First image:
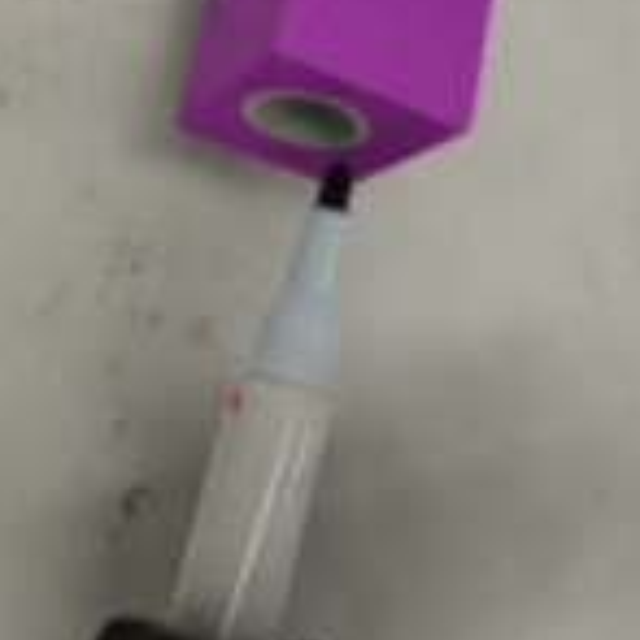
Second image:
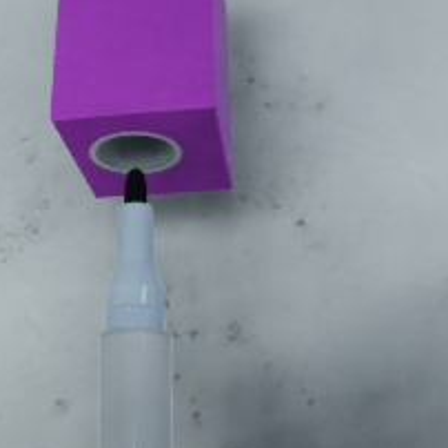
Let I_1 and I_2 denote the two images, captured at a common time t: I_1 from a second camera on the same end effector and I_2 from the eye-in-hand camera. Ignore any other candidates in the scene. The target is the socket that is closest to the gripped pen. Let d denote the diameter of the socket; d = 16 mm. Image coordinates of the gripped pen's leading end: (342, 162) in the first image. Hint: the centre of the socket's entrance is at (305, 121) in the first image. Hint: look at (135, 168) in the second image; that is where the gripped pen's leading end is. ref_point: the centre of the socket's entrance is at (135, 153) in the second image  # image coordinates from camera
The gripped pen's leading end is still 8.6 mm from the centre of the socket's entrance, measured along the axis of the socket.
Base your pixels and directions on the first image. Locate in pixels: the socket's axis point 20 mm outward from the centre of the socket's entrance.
(278, 248)
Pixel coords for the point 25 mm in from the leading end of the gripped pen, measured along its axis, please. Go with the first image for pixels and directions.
(297, 338)
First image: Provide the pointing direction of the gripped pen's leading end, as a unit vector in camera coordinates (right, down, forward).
[0.24, -0.95, 0.21]
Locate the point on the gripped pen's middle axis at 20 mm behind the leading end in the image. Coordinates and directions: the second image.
(135, 273)
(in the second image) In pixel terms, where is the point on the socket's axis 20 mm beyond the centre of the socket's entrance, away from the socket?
(134, 246)
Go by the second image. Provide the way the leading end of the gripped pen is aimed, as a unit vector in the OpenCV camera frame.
[0.00, -1.00, 0.07]
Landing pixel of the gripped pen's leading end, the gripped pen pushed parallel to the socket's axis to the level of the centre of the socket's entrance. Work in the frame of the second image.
(136, 128)
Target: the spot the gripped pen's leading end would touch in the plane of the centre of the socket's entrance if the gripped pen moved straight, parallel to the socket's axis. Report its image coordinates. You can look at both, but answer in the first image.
(354, 105)
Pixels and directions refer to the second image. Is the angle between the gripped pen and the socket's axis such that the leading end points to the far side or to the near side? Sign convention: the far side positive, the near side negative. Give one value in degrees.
-6
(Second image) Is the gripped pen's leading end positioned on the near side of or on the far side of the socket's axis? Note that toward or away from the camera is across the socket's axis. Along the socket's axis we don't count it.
Near side
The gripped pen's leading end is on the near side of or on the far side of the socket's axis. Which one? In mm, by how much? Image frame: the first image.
Near side, 8.7 mm
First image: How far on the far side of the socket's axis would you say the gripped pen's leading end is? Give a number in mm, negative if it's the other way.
-8.7
